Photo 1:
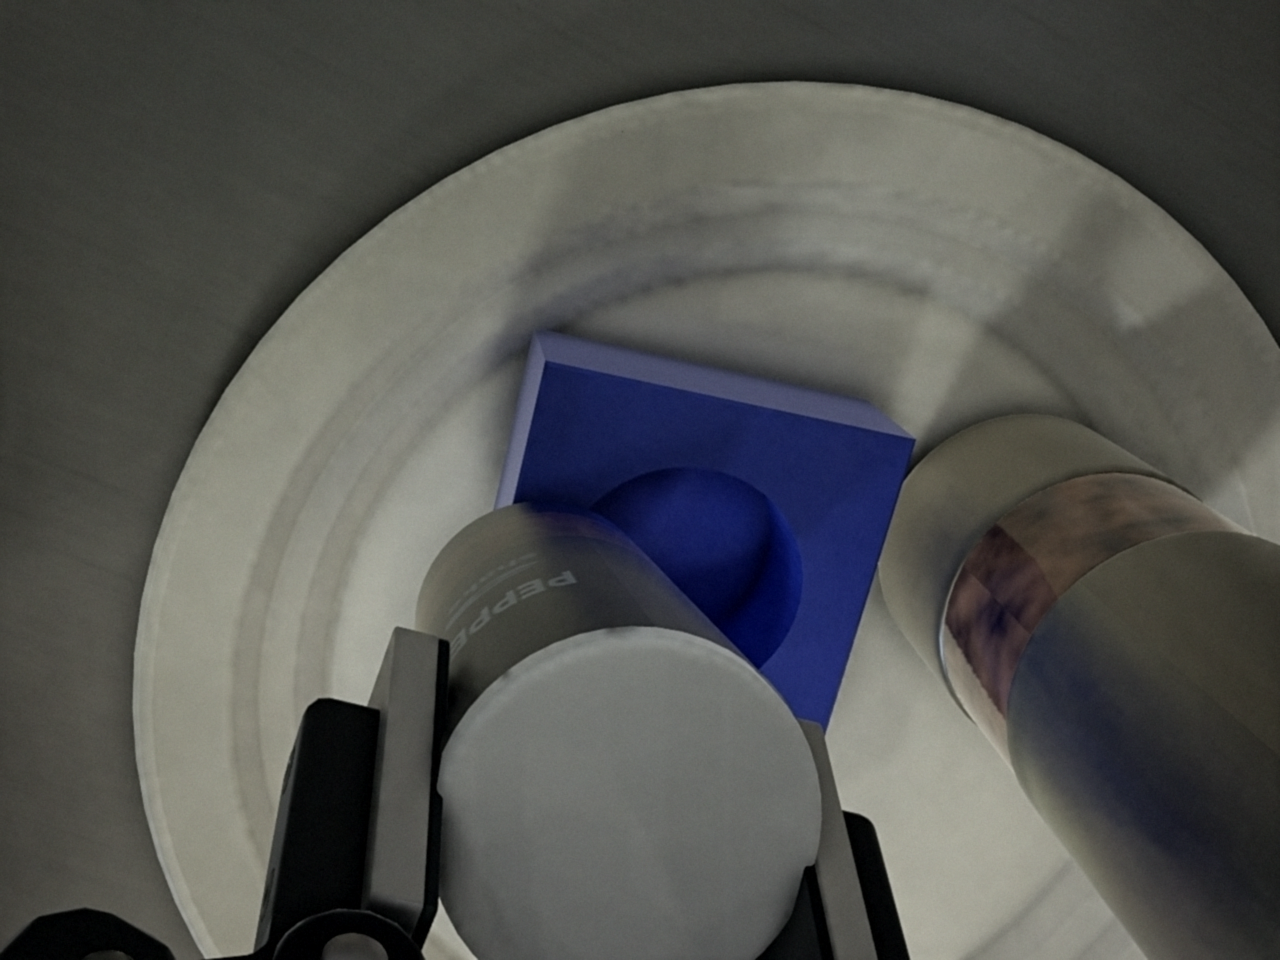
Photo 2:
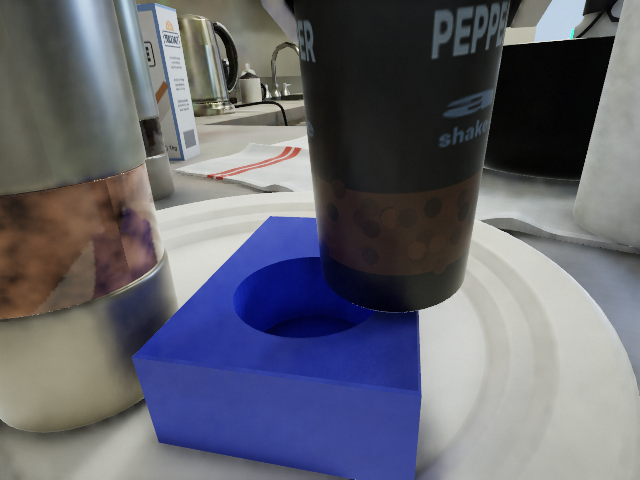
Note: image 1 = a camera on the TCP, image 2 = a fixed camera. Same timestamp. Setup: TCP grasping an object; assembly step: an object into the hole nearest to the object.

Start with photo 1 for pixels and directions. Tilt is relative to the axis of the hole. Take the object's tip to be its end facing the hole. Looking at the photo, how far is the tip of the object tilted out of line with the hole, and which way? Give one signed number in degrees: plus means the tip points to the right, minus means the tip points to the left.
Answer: -5°
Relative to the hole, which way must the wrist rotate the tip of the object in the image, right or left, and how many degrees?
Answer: Right, 5 degrees
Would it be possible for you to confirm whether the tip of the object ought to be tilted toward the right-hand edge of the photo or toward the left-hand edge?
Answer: It ought to be tilted toward the right-hand edge.
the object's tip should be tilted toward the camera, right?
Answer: yes
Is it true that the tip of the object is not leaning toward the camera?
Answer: Yes
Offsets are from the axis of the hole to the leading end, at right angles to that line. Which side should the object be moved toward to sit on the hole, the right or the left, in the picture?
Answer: right
